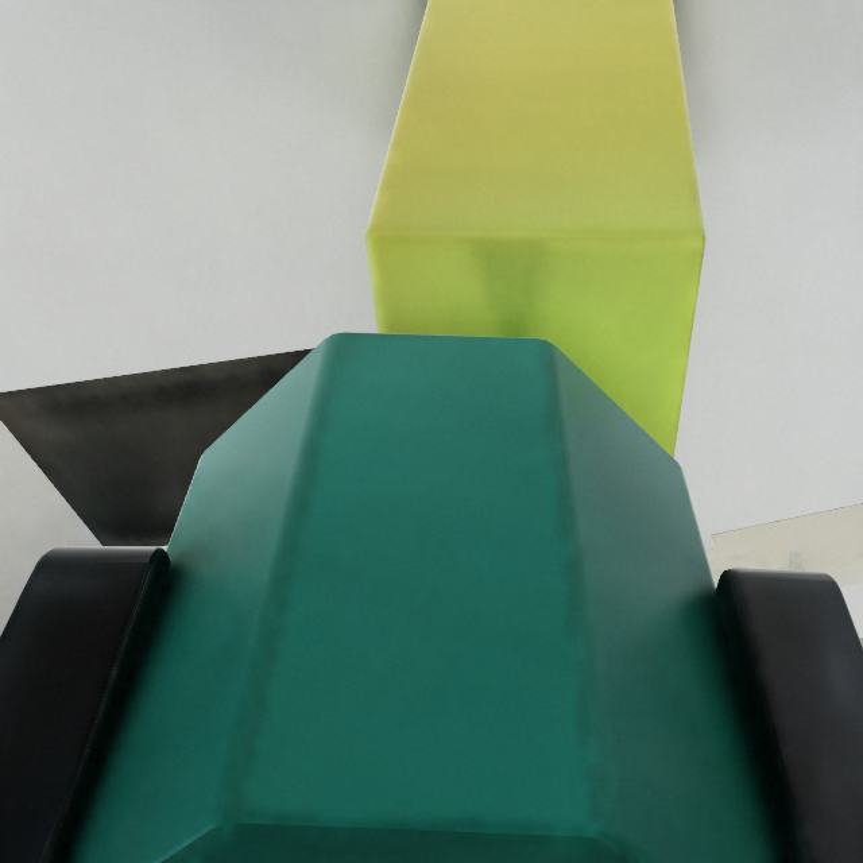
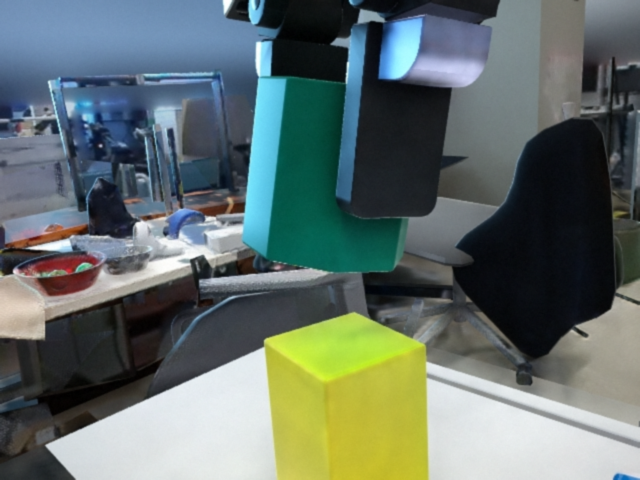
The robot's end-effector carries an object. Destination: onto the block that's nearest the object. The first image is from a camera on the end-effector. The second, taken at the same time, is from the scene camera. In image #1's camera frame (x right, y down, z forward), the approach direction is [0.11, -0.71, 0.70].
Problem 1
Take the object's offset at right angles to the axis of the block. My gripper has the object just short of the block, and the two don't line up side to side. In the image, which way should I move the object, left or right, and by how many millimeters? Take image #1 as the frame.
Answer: Right, 6 mm

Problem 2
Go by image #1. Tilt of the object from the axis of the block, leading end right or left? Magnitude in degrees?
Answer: Left, 4 degrees

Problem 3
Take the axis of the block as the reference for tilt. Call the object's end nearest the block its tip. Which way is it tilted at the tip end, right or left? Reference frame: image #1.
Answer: left

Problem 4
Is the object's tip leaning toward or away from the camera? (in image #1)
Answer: It's leaning away from the camera.

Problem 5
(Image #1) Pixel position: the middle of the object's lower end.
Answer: (442, 534)

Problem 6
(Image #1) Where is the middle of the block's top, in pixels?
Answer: (530, 363)

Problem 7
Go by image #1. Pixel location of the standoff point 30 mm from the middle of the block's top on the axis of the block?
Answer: (514, 627)

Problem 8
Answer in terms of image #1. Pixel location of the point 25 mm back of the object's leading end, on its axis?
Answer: (432, 802)

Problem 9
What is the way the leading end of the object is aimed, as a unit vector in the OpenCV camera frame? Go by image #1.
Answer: [0.03, -0.58, 0.82]

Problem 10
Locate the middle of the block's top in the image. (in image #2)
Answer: (342, 341)

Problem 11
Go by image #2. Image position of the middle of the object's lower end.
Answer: (324, 251)

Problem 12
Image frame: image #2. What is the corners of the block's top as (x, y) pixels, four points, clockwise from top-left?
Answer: (261, 338), (355, 310), (428, 343), (324, 381)

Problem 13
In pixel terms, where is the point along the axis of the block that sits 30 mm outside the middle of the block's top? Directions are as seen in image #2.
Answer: (334, 222)

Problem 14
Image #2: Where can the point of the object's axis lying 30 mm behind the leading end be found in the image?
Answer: (340, 128)

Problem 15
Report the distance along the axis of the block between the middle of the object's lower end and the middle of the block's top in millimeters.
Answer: 22 mm

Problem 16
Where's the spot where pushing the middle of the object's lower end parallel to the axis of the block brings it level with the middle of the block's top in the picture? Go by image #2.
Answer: (329, 332)

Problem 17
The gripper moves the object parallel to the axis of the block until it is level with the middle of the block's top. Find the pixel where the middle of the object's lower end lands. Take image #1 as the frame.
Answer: (465, 358)
